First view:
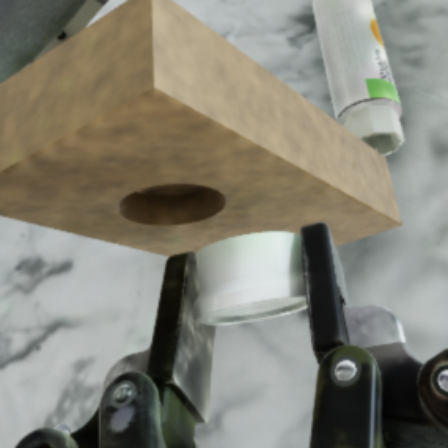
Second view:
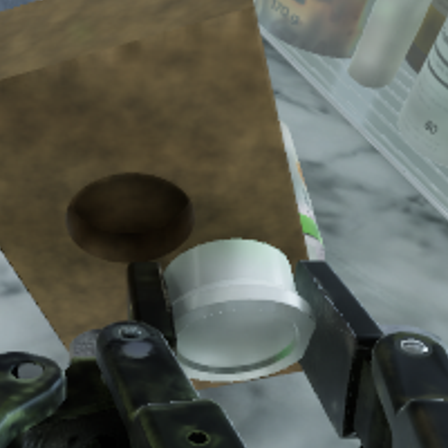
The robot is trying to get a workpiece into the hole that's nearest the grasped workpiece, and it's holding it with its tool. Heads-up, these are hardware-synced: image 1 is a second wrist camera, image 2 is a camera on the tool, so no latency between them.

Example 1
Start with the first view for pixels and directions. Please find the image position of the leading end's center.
(249, 247)

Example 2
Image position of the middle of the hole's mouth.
(173, 206)

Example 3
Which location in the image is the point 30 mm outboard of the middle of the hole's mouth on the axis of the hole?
(177, 312)

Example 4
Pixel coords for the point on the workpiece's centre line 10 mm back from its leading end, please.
(255, 285)

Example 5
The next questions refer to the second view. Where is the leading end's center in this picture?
(225, 277)

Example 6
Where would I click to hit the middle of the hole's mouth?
(130, 221)

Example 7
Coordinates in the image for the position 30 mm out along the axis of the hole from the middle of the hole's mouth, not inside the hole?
(133, 324)

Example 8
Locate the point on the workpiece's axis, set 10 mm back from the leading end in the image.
(231, 316)

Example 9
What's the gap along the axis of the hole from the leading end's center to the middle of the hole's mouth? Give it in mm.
16 mm

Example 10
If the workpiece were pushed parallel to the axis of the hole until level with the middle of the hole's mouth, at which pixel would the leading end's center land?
(217, 225)

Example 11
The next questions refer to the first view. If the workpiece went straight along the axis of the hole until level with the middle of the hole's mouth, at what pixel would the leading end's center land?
(243, 192)

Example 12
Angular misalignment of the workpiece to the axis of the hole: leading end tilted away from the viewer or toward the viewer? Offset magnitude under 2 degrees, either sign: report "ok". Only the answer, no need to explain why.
Toward

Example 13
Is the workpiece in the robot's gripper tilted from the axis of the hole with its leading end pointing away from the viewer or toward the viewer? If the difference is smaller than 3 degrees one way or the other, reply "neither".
Toward

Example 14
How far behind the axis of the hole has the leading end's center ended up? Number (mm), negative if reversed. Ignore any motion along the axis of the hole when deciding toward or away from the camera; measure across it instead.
-6

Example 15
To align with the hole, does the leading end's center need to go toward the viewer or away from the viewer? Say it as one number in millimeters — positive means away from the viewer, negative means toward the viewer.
+6

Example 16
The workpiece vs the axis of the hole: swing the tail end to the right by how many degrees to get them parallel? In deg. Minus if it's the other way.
-3

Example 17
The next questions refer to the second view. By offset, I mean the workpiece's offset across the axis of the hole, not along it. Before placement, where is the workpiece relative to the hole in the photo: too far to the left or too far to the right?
It's too far to the right.

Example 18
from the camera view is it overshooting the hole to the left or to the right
to the right
